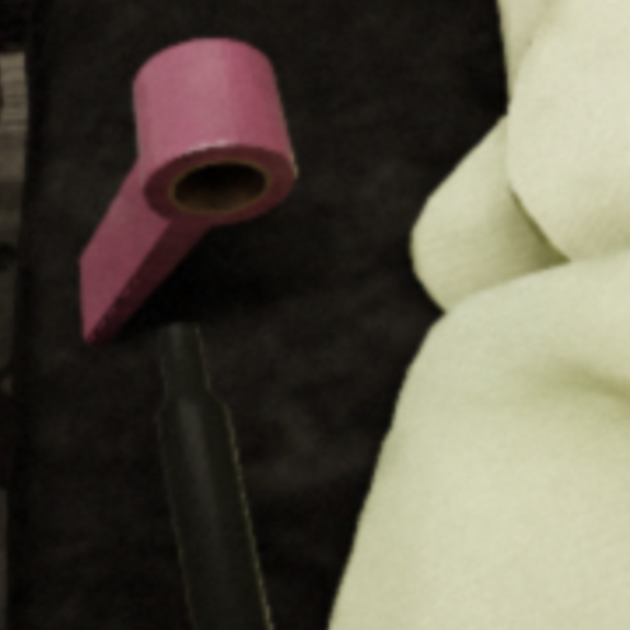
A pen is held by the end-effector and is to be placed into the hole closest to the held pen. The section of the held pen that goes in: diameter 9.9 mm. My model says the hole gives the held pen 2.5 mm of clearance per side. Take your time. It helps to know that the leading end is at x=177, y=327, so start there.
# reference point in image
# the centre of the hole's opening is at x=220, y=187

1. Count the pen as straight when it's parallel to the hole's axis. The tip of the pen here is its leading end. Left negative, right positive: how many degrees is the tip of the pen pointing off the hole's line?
-2°

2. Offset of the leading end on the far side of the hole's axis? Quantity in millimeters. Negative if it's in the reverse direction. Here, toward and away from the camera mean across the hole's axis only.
-0.8

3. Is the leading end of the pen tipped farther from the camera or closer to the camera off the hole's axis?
closer

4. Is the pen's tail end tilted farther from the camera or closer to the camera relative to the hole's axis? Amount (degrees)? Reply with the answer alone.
farther, 12°
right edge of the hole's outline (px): x=266, y=181
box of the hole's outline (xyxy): [173, 162, 266, 211]
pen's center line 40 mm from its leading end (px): x=224, y=590
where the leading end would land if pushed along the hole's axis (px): x=161, y=192
